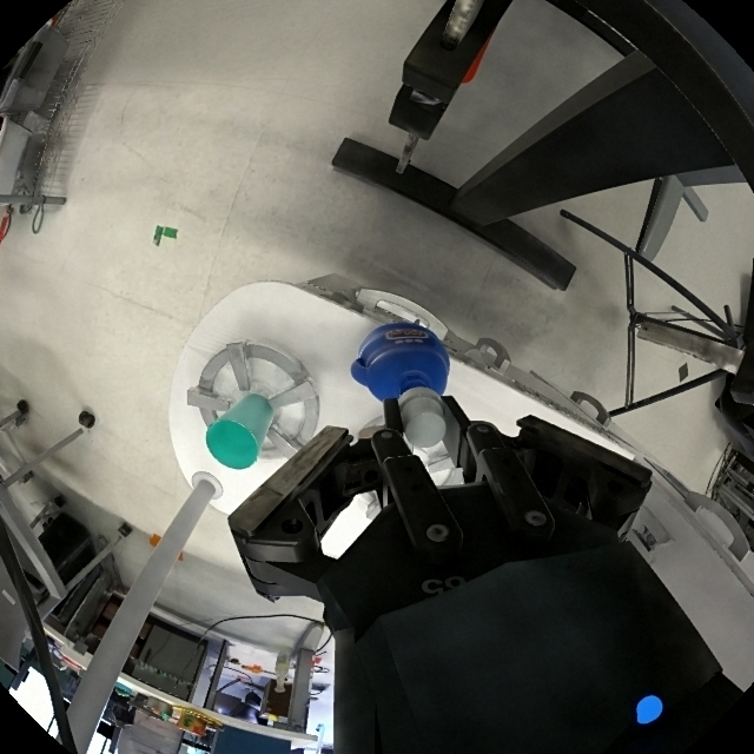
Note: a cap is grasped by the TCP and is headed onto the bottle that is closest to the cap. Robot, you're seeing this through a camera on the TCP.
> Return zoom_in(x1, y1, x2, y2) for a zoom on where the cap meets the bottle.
zoom_in(380, 340, 500, 460)
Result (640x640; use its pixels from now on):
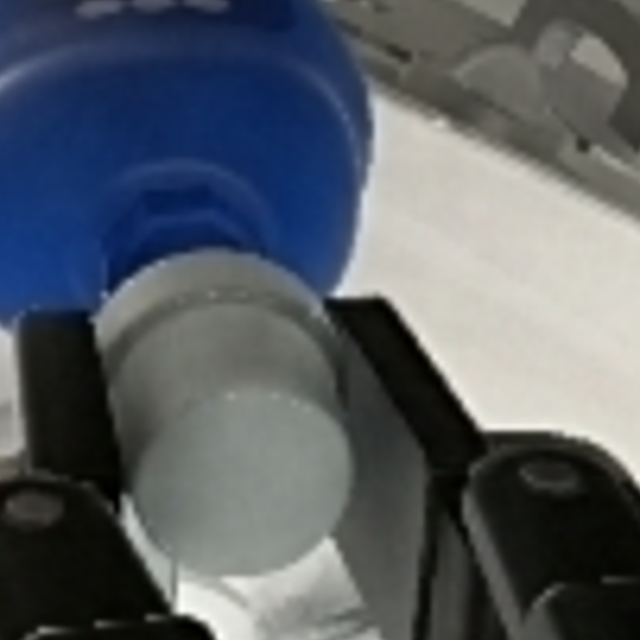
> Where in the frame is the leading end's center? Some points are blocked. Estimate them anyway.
(208, 368)
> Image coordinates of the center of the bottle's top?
(188, 288)
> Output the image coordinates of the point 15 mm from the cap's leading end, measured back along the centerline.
(229, 440)
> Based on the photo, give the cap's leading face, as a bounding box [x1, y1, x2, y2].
[79, 247, 334, 482]
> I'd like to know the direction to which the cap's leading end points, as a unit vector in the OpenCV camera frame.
[-0.01, -0.34, 0.94]
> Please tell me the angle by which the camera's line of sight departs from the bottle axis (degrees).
24
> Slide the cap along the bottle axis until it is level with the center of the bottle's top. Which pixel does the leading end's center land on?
(171, 243)
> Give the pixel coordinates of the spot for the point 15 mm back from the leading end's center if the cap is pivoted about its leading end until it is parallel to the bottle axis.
(229, 440)
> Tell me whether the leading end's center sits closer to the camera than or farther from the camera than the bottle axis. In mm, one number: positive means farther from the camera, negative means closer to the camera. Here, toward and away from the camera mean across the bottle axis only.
-5.9
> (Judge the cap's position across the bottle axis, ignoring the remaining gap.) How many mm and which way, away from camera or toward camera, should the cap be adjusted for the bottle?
5.9 mm away from the camera.
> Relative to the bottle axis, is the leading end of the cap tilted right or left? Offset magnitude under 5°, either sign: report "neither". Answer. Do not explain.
neither
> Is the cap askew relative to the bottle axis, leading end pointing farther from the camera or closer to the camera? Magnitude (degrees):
0°
